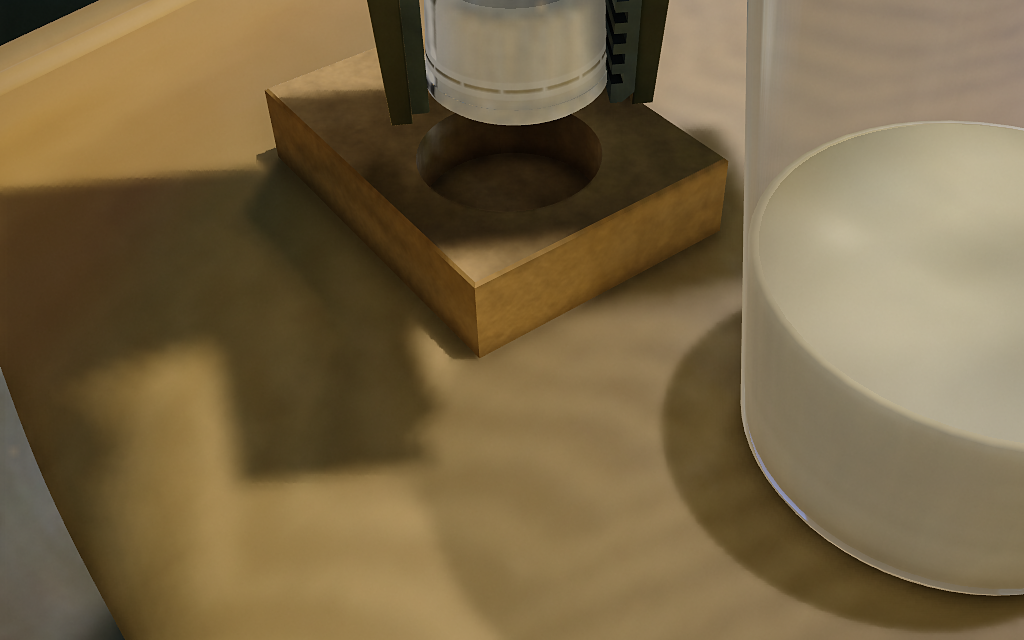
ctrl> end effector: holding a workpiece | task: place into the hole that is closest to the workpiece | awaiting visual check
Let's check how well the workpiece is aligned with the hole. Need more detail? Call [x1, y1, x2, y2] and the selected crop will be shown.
[350, 0, 750, 400]
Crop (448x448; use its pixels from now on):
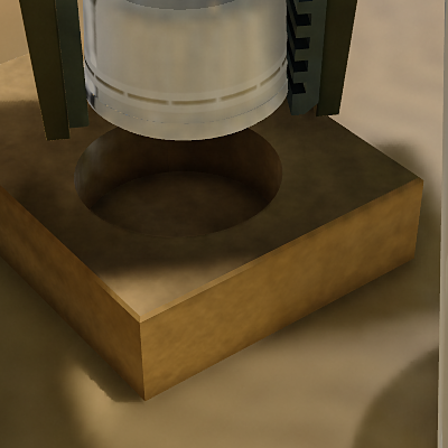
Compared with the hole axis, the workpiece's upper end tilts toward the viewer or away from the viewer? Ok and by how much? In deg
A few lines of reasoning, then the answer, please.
If it were straight, the workpiece would be seen about 58° from end-on
It's seen about 58° from end-on
Its upper end leans 58 - 58 = 0°
So: 0°
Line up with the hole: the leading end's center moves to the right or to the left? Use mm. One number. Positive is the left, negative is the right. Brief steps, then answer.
Leading end at (186, 85), hole at (178, 171)
Gap along the axis ≈ 11.9 mm
Pushed straight in, it lands at (188, 149)
Its miss has a component of 11.0 px to the right
Scale that way ≈ 6.28 px/mm
Offset = 11.0 / 6.28 = 1.8 mm
So: 1.8
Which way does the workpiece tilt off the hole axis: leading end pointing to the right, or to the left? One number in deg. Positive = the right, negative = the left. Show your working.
Leading end at (186, 85)
10 mm back along its center line: (185, 26)
If it were straight, that would be at (185, 27)
The difference has a component of 0.2 px to the right
At about 6.71 px/mm, that's 0.2 / 6.71 = 0.0 mm
Its upper end leans asin(0.0 / 10) = 0° that way
So: 0
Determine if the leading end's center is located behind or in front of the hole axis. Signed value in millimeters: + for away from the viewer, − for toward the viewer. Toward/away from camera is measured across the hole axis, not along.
6.0
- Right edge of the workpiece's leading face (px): (290, 82)
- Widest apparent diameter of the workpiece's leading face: 207 px
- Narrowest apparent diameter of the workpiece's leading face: 112 px
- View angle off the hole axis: 54°
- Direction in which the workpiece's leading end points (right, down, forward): [0.02, 0.72, 0.69]
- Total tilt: 0°
